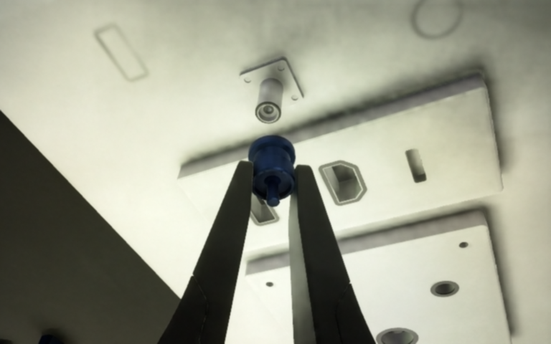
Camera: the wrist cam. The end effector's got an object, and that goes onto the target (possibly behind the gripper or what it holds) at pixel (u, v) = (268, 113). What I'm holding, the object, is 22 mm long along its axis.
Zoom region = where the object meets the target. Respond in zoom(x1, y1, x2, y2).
zoom(180, 70, 340, 230)
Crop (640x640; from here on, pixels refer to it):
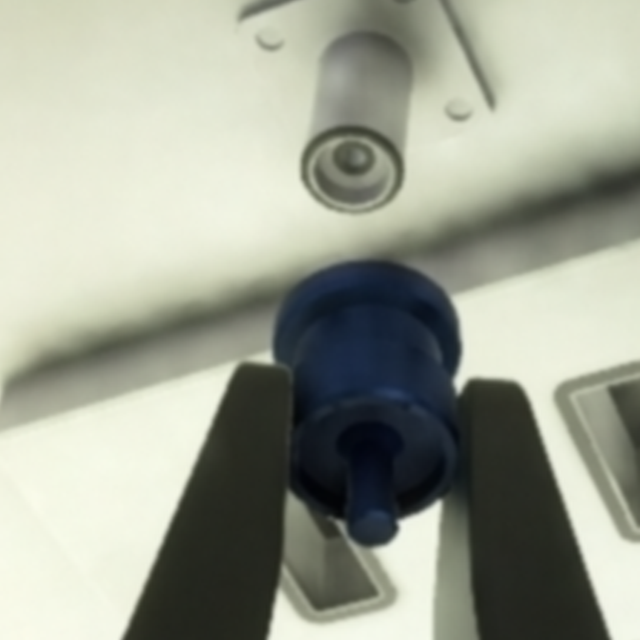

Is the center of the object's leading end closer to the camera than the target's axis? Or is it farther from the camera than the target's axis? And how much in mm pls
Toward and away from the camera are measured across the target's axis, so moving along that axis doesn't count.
5.6 mm farther

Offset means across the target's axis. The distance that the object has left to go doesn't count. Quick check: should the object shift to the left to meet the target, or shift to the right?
It should shift to the left.

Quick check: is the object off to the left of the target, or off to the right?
It's off to the right.

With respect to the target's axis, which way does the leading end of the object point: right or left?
Left
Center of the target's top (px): (351, 173)
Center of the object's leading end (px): (366, 330)
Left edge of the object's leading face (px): (273, 323)
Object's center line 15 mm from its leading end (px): (370, 463)
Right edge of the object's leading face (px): (459, 337)
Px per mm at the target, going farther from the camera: 10.4
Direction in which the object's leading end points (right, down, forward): [-0.02, -0.66, 0.75]
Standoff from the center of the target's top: 12.7 mm
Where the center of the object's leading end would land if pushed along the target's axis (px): (378, 234)
